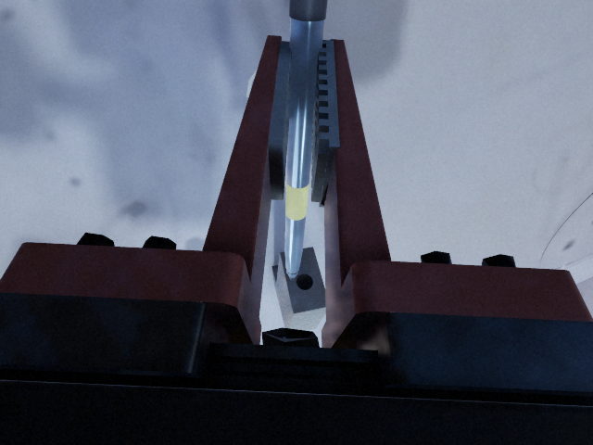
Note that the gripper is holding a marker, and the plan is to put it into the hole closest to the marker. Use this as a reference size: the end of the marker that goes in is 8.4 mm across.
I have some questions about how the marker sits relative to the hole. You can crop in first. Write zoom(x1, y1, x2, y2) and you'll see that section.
zoom(250, 220, 350, 320)
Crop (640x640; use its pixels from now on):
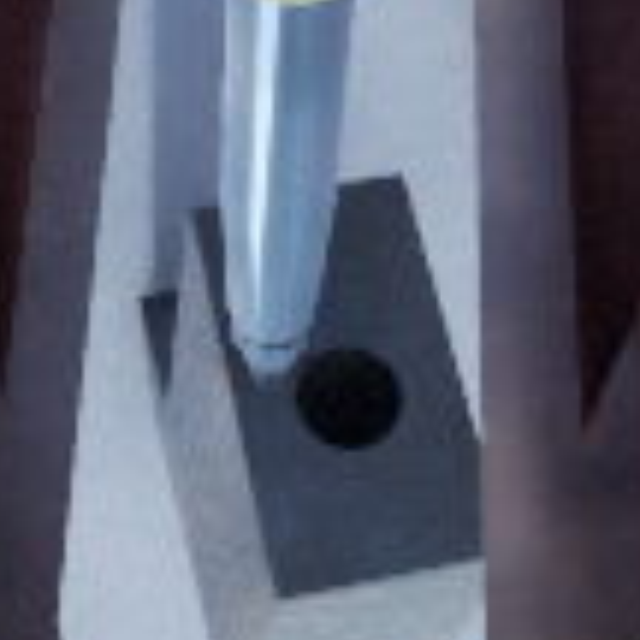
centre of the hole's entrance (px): (348, 397)
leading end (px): (268, 378)
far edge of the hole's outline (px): (361, 348)
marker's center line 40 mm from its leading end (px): (286, 69)
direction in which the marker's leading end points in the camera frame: [-0.04, 0.68, 0.74]
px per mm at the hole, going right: 11.1
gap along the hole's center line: 0.0107 m
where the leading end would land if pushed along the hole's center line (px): (258, 421)

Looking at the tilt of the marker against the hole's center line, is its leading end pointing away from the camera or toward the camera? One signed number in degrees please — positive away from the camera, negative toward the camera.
-10

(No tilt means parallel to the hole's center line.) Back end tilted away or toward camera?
away

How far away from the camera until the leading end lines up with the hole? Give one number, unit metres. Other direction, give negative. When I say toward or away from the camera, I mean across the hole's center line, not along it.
0.0046

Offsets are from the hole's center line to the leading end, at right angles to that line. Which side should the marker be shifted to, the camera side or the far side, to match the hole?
The far side, 4.6 mm.
